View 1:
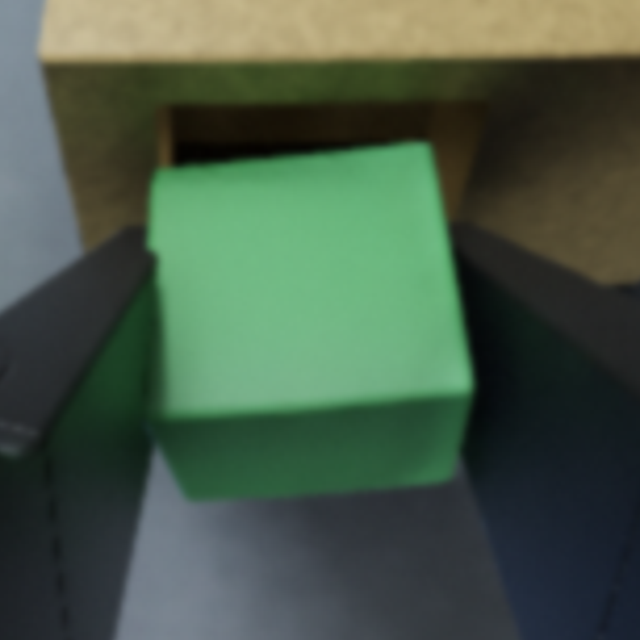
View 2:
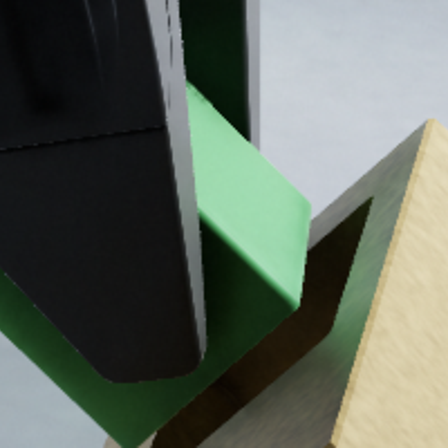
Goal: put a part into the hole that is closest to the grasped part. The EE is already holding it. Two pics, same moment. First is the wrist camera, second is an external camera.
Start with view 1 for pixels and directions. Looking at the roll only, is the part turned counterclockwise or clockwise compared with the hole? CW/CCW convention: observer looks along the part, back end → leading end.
counterclockwise

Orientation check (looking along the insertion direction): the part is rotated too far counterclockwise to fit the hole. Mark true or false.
True
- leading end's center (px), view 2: (231,336)
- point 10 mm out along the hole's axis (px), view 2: (188,283)
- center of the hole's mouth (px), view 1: (315,187)
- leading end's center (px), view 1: (299,212)
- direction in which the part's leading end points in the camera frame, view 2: [0.71, 0.69, 0.11]
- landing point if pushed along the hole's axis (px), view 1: (298,197)

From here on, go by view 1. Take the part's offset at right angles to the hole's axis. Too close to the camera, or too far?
Too far.
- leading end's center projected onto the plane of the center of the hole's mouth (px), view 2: (244,348)
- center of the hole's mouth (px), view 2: (254,345)
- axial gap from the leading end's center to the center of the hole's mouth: 2 mm
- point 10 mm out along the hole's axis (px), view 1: (321,265)

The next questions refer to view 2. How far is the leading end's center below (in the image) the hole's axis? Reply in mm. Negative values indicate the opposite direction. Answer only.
1
